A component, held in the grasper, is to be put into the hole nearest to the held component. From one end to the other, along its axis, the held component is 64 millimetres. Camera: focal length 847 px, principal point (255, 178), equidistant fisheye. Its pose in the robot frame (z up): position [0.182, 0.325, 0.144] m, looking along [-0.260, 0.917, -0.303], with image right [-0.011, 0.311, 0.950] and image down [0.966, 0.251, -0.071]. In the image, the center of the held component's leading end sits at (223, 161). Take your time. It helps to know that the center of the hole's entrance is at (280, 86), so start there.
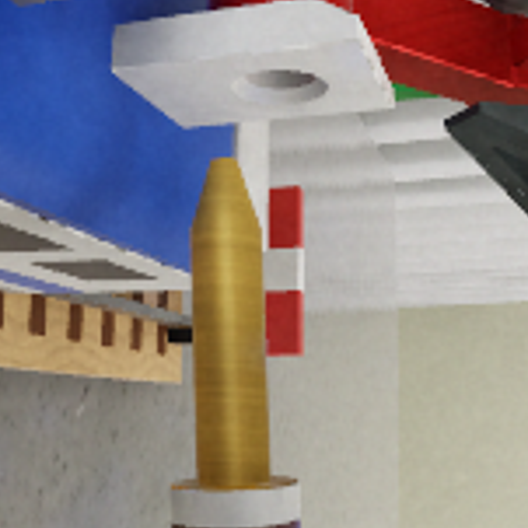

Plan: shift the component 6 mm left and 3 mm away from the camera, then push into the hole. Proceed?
No. That move goes the wrong way. Swing the component's rear end 3.9° left, pivoting on its leading end. Shift the component 6 mm right and 3 mm away from the camera. Then guide it straight in.

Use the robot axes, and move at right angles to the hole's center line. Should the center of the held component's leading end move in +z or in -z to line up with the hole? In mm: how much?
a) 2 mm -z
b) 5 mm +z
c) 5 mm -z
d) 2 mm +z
b

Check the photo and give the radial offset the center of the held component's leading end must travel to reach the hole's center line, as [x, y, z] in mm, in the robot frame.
[0.1, 4.8, 5.0]

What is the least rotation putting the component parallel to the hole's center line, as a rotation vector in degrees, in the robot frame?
[0, 4, -2]

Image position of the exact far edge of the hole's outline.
(279, 101)

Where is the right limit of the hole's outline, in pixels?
(323, 88)

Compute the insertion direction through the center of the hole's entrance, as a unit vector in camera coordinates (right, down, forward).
[0.03, -0.97, 0.25]

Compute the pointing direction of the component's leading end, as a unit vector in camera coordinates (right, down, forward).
[-0.04, -0.97, 0.25]

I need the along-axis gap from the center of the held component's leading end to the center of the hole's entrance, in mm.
10 mm

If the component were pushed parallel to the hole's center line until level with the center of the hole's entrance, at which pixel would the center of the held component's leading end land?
(227, 76)

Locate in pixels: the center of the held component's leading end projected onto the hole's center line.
(278, 170)
